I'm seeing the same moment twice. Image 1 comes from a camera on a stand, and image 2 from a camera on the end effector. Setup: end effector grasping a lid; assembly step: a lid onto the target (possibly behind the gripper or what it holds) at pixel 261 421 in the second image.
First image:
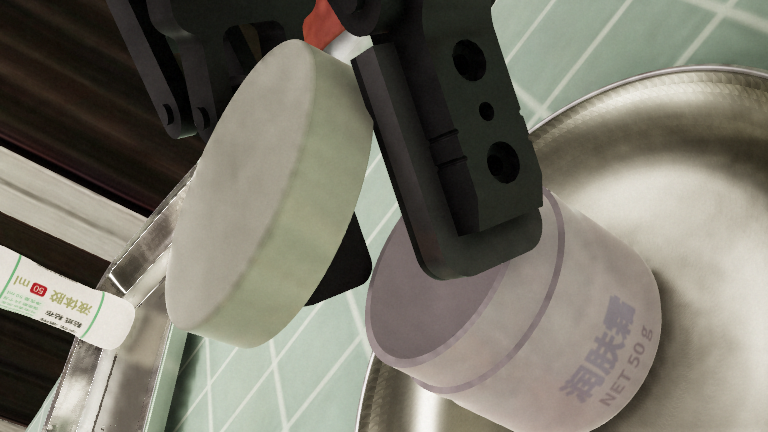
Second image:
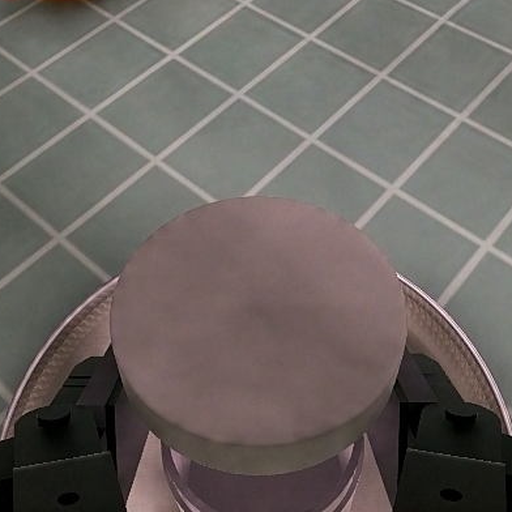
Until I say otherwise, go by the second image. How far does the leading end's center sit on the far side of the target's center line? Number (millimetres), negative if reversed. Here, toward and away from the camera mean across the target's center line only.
4.4
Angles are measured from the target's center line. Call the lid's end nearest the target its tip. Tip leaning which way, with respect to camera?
Toward the camera.
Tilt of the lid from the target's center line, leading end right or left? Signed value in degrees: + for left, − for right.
1
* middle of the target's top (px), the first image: (434, 258)
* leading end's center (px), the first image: (289, 203)
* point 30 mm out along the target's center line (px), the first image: (310, 189)
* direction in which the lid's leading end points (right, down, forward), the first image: [0.81, 0.35, 0.46]
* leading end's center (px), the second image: (258, 336)
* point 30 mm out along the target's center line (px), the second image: (258, 364)
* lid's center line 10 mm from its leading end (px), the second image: (258, 306)
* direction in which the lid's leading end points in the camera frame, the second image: [0.01, 0.69, 0.73]
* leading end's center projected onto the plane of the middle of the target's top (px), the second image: (261, 402)
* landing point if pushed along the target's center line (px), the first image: (428, 279)
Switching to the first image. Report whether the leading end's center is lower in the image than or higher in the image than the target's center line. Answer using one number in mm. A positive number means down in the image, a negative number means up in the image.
4.1
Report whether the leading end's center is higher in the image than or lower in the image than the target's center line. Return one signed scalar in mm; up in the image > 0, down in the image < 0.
-4.1
